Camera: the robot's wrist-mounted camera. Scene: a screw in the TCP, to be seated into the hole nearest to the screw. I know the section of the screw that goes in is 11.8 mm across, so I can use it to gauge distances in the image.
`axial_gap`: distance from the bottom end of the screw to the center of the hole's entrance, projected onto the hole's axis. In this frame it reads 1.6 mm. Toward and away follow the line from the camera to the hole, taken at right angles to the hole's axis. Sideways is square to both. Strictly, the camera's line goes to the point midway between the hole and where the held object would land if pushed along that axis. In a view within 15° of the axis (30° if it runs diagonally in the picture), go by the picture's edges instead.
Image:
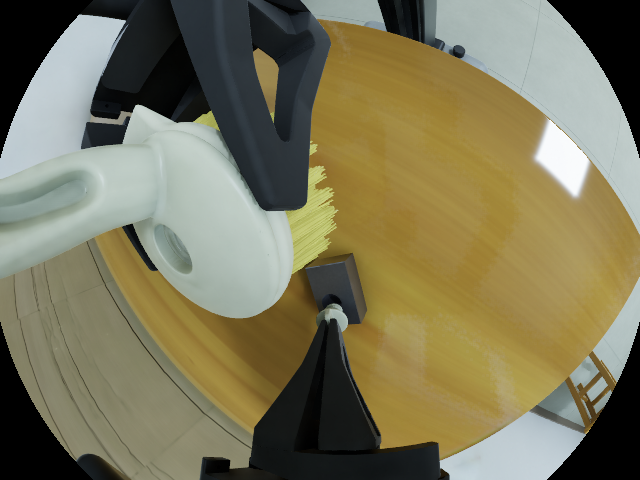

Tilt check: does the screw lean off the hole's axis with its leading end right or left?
left

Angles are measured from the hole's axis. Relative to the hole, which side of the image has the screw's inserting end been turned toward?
Left

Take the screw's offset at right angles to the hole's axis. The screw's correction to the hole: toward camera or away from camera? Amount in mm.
Toward camera, 1.7 mm.

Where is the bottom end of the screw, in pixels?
(334, 309)

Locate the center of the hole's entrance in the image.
(331, 303)

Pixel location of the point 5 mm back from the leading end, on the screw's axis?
(333, 313)

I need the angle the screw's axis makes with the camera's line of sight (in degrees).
33

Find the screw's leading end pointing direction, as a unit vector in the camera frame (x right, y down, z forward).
[0.14, -0.26, 0.96]

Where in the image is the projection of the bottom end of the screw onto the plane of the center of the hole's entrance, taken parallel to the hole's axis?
(335, 308)

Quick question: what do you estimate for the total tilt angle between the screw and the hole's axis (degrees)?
15
